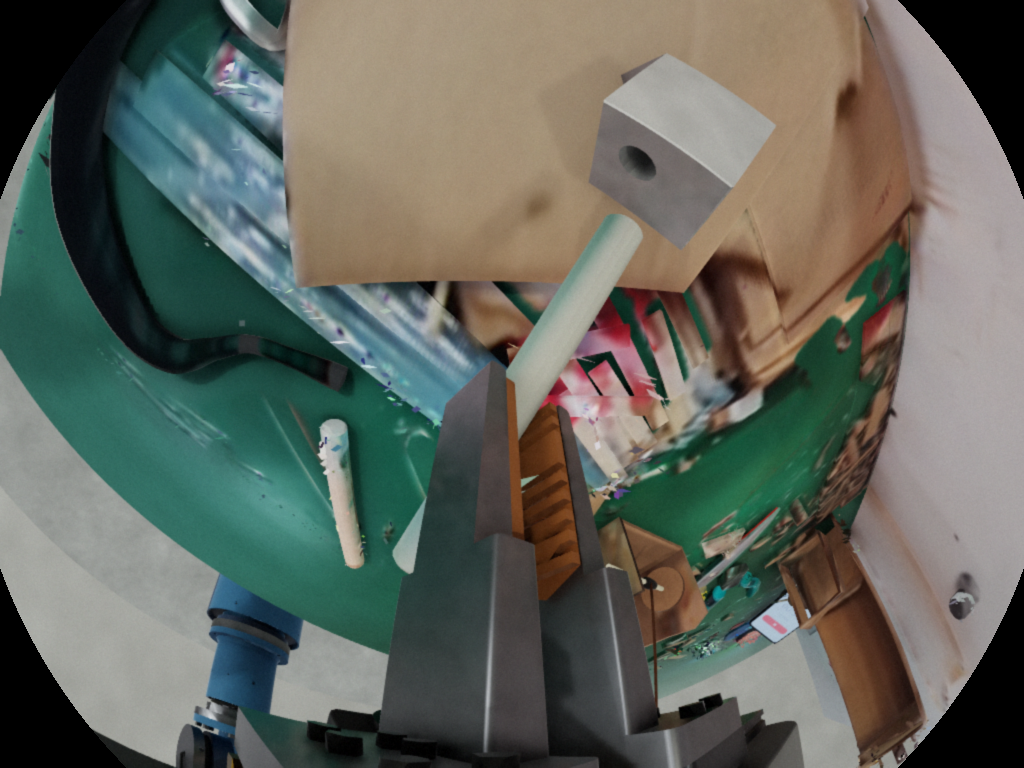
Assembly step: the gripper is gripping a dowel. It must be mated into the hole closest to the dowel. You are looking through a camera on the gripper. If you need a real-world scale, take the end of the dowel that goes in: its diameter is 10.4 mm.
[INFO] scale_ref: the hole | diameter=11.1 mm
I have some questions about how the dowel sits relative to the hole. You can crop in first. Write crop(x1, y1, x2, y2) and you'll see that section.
crop(490, 60, 790, 360)
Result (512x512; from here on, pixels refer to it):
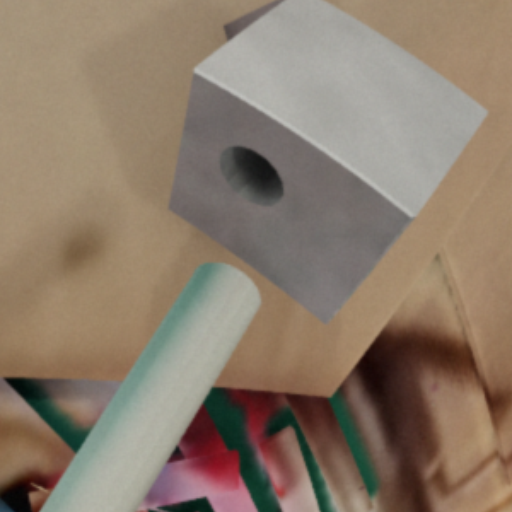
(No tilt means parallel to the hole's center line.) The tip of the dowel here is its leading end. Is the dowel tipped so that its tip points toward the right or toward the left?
Its tip points toward the left.
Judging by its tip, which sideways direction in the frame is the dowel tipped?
Left
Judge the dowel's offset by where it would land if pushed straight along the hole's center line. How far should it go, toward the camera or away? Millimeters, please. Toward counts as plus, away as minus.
+3.5 mm
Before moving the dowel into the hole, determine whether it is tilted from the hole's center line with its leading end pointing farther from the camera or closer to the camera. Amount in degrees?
farther, 2 deg
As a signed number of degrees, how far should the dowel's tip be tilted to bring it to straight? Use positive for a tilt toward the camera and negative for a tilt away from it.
+2°
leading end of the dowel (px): (231, 283)
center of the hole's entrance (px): (250, 176)
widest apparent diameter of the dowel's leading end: 73 px
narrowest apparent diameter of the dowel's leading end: 36 px
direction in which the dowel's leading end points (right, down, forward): [0.54, -0.84, 0.03]
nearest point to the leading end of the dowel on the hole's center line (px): (194, 234)
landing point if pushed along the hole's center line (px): (283, 223)
